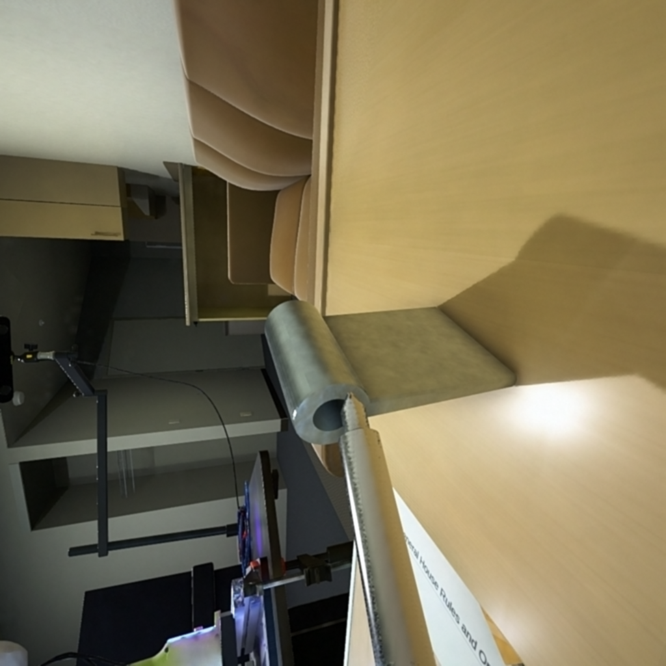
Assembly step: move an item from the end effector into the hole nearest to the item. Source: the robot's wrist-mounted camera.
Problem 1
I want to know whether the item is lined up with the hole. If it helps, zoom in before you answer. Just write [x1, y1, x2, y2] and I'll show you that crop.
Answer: [200, 320, 480, 600]
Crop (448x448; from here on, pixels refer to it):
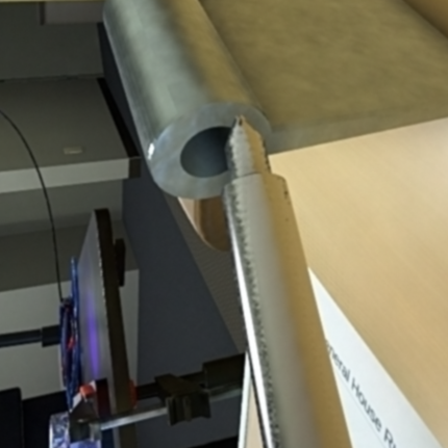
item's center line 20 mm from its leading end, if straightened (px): (292, 216)
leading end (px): (239, 117)
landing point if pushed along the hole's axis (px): (232, 105)
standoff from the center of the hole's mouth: 0.29 cm
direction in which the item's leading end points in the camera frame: [-0.14, -0.74, 0.66]
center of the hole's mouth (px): (212, 152)
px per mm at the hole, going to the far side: 4.3
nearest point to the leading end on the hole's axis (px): (218, 164)
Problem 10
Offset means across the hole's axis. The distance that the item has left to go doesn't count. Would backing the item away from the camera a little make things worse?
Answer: No
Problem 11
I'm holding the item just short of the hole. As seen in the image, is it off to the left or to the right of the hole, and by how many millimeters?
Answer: To the right, 6.1 mm
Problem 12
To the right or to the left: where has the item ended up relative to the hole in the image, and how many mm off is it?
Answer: To the right, 6.1 mm
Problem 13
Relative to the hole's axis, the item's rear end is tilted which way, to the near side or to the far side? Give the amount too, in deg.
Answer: 13° to the far side
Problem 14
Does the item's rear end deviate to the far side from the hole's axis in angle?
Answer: yes
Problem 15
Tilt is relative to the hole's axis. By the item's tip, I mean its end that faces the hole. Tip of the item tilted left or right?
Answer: Right
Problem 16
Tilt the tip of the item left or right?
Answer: Left
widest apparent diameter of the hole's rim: 67 px
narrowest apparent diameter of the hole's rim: 47 px
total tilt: 19°
